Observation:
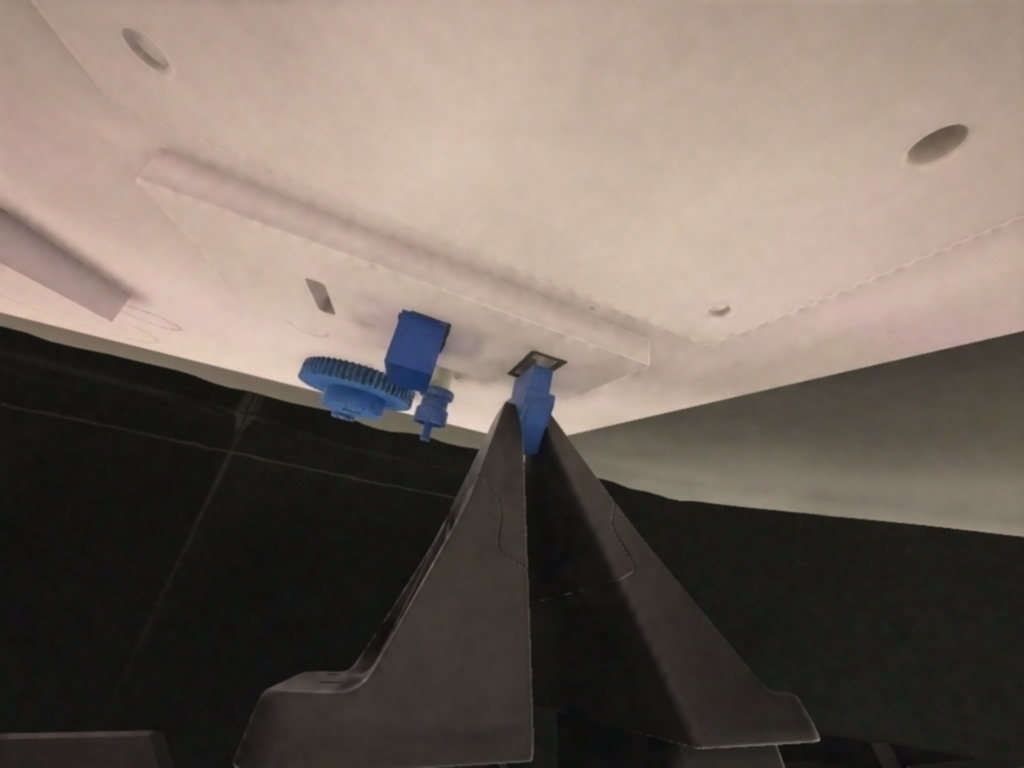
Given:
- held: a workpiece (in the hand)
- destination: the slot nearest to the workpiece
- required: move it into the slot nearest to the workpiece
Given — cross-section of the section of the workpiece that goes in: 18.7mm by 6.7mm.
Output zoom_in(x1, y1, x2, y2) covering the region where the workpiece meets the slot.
zoom_in(460, 310, 600, 450)
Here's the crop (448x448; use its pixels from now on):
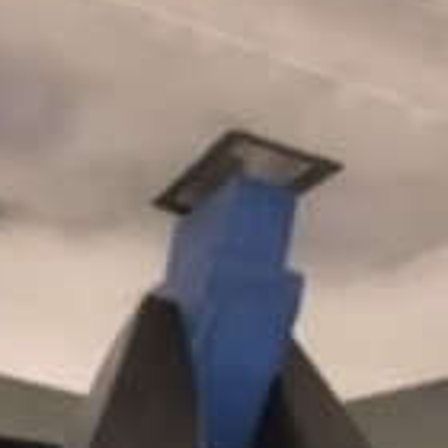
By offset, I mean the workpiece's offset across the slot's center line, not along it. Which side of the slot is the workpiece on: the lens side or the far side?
the far side
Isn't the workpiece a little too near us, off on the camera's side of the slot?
No
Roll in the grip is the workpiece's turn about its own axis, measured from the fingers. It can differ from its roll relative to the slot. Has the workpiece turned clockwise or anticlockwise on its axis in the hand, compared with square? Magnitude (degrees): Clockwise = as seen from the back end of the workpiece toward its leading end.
0°
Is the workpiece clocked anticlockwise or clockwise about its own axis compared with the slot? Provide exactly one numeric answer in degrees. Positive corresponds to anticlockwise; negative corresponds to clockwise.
0
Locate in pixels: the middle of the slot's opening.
(238, 187)
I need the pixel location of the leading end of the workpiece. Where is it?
(232, 209)
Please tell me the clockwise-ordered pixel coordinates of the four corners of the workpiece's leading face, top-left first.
(174, 223), (240, 172), (299, 192), (226, 239)
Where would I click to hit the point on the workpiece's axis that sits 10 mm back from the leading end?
(216, 297)
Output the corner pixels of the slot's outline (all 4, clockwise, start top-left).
(165, 205), (241, 139), (322, 167), (235, 227)
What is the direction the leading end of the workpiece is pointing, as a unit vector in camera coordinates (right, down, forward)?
[0.19, -0.92, 0.33]
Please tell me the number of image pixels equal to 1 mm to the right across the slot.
9.7
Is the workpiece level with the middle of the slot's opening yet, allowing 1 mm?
yes
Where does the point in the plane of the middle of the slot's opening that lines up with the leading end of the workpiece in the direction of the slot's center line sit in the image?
(233, 202)
